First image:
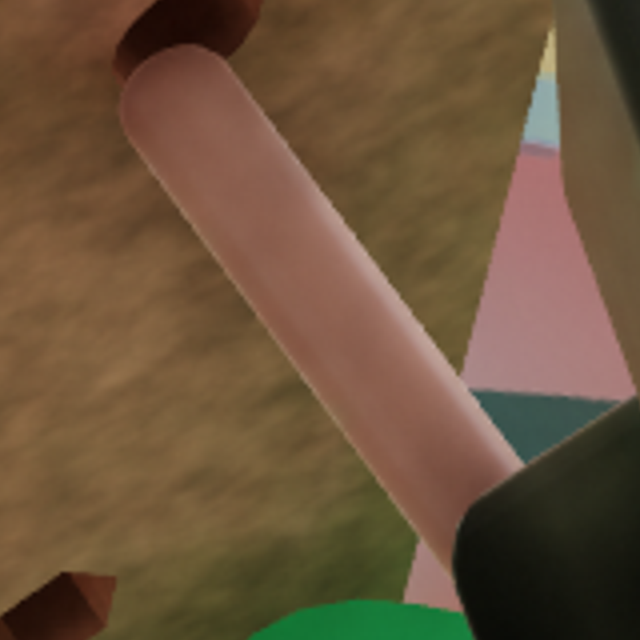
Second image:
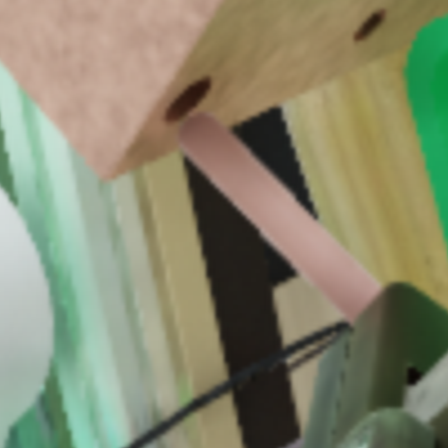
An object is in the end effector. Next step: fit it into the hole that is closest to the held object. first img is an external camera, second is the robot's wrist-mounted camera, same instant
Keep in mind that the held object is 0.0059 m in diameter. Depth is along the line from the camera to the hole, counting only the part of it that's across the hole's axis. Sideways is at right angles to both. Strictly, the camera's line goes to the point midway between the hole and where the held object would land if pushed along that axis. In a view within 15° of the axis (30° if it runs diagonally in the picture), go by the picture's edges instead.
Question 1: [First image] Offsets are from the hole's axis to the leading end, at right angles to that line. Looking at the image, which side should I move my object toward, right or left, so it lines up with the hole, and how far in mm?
Right, 2 mm
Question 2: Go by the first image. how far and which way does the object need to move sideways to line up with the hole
2 mm right
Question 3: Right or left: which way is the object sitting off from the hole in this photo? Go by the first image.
left
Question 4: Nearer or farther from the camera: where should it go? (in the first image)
farther
